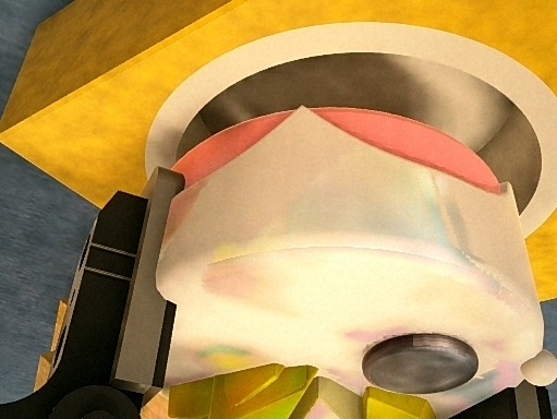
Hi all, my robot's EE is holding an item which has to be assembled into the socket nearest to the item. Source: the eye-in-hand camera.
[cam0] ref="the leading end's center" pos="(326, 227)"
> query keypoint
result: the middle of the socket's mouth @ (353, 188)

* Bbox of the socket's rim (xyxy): [175, 52, 541, 276]
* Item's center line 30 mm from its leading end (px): (328, 370)
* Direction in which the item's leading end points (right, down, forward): [0.03, -0.79, 0.61]
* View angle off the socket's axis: 53.2 degrees
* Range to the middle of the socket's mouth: 13.5 cm
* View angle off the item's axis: 53.8 degrees
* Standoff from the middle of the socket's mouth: 8 mm
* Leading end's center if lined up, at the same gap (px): (353, 223)
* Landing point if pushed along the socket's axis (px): (327, 193)
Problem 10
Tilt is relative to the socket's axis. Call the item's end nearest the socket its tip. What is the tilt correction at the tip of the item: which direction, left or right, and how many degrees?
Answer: Right, 1.5°
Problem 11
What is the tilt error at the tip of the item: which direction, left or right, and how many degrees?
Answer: Left, 1.5°
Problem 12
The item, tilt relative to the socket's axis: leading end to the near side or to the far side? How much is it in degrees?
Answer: Far side, 2.7 degrees
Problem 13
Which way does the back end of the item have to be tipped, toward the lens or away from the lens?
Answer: Away from the lens
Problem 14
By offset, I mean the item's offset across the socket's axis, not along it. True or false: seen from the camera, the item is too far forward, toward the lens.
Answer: False
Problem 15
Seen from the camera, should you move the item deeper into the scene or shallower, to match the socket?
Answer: Shallower
